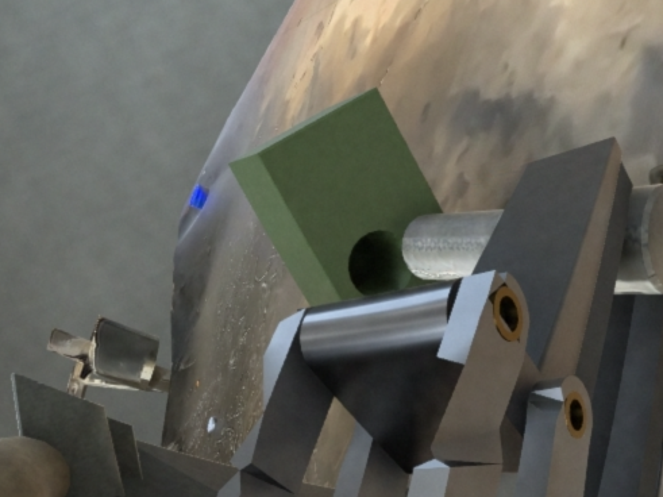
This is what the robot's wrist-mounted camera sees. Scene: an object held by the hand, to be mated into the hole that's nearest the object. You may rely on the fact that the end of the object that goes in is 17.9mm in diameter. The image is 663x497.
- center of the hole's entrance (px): (381, 265)
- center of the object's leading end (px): (425, 247)
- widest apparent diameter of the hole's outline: 70 px
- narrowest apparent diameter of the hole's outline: 64 px
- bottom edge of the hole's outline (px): (376, 300)
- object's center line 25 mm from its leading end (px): (492, 245)
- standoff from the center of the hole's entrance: 4 mm
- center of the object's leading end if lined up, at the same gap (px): (386, 266)
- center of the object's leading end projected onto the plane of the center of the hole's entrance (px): (419, 246)
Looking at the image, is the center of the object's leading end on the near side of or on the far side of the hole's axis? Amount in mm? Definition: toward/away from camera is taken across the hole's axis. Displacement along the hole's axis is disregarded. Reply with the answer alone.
11 mm to the far side
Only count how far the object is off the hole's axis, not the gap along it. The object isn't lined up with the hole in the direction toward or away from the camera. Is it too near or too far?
Too far
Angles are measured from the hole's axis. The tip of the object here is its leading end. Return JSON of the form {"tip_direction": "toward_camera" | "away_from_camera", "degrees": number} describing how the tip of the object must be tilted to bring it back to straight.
{"tip_direction": "away_from_camera", "degrees": 16}
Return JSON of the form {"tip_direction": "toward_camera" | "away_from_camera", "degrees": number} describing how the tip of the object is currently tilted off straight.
{"tip_direction": "toward_camera", "degrees": 16}
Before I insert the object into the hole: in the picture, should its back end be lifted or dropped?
Dropped
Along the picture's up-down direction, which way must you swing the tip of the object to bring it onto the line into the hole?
Upward
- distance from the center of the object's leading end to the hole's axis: 13 mm
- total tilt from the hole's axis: 16 degrees
